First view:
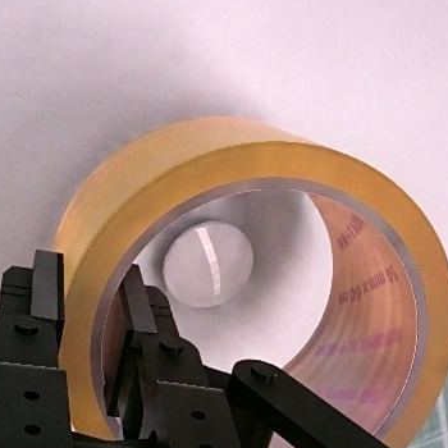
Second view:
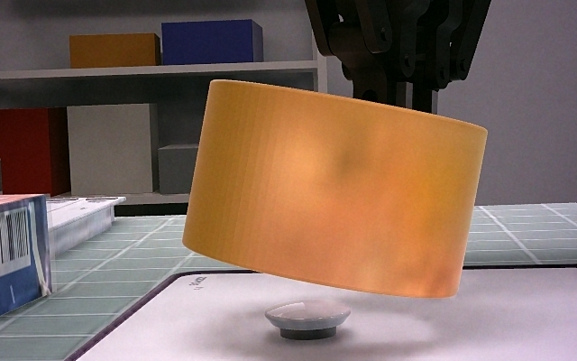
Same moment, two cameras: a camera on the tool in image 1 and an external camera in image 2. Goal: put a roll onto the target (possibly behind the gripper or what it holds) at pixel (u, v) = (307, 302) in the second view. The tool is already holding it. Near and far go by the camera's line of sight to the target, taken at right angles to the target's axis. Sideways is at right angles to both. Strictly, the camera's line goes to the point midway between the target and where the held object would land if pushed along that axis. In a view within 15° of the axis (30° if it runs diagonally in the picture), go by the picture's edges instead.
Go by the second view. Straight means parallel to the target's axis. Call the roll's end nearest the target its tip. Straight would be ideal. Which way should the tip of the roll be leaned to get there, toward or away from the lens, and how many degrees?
Away from the lens, 3°

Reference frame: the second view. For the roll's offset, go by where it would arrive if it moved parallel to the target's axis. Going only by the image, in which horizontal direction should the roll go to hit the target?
Leftward

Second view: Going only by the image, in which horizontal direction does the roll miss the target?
Rightward

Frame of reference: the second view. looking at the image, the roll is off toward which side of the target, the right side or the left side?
the right side

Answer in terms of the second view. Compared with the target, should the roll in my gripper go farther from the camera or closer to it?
It should go closer to the camera.

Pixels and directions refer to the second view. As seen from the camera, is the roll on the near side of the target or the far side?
far

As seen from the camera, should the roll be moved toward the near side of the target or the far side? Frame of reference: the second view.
near

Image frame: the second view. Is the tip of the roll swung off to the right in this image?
No.

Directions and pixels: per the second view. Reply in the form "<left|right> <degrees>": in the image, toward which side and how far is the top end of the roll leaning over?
right 12

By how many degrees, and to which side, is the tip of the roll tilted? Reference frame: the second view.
12° to the left
